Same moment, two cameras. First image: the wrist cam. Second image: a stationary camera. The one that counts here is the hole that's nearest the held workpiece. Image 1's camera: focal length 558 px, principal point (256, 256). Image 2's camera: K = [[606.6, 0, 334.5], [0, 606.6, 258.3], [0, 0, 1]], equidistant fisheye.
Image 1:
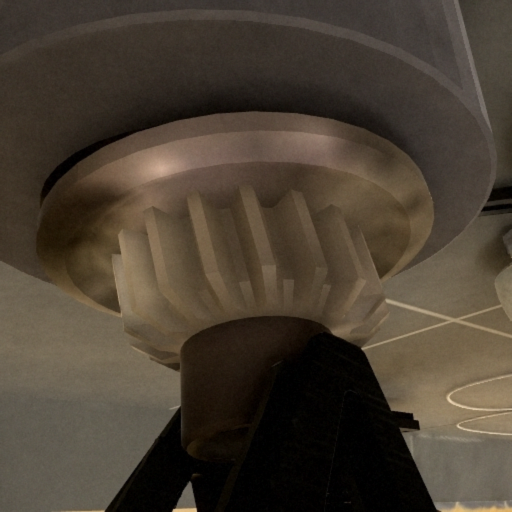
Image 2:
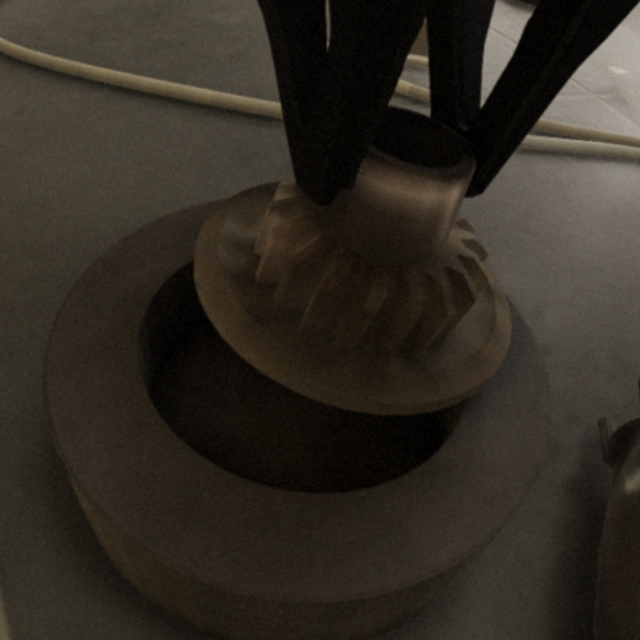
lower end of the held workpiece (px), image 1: (237, 232)
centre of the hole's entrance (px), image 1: (219, 225)
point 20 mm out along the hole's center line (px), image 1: (219, 300)
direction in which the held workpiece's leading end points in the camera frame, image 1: [-0.11, -0.87, 0.48]
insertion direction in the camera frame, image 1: [-0.03, -0.91, 0.42]
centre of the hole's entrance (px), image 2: (304, 344)
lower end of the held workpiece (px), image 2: (352, 289)
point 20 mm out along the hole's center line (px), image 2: (313, 286)
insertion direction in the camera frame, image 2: [-0.13, 0.75, 0.65]
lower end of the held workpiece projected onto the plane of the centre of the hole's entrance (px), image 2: (347, 316)
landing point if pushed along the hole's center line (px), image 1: (237, 194)
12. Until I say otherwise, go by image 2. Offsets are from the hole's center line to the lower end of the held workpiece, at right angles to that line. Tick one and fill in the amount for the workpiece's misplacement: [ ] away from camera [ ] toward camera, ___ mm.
Away from camera, 12.3 mm
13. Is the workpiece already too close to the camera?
No
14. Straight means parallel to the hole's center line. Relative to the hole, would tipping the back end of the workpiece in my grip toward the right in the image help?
No
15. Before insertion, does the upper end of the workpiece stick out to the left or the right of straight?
right
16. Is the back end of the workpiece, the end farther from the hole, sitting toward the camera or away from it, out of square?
Away from it
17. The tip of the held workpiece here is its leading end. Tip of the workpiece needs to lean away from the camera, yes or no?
Yes
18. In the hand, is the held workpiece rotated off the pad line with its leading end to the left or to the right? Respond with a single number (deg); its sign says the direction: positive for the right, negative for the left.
+0.9
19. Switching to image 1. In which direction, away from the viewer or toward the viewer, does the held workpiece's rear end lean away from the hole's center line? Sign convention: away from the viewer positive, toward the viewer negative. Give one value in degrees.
-4.3
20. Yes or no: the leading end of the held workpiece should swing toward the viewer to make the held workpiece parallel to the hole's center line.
yes
